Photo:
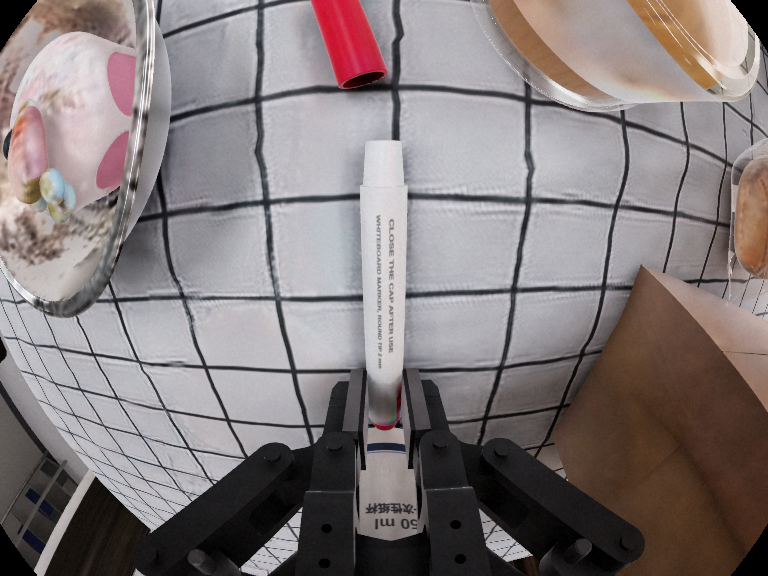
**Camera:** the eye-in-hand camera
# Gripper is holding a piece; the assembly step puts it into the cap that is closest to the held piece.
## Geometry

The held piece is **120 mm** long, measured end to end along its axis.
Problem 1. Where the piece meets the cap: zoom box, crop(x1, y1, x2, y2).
crop(240, 0, 540, 300)
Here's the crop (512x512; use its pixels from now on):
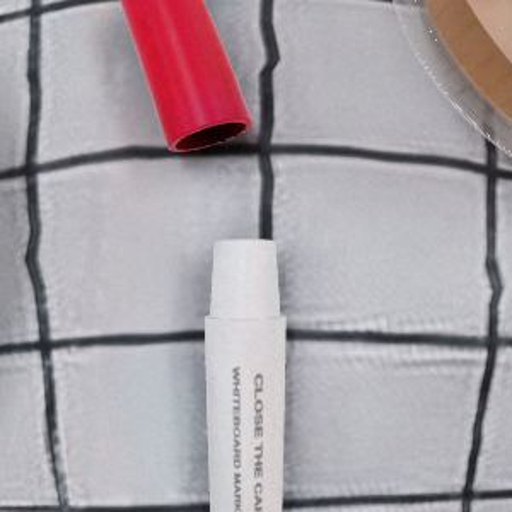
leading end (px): (244, 240)
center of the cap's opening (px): (210, 136)
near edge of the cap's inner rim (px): (207, 127)
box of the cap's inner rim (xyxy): [174, 122, 246, 149]
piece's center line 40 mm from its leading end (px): (245, 447)
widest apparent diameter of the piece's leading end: 62 px
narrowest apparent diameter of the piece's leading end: 3 px
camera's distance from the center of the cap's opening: 10.3 cm
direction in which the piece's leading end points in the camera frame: [0.00, -0.91, -0.41]
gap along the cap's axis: 21.1 mm
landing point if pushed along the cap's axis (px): (209, 136)
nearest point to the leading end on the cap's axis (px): (245, 240)
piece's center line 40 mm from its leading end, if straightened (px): (304, 439)
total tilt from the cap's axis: 17°
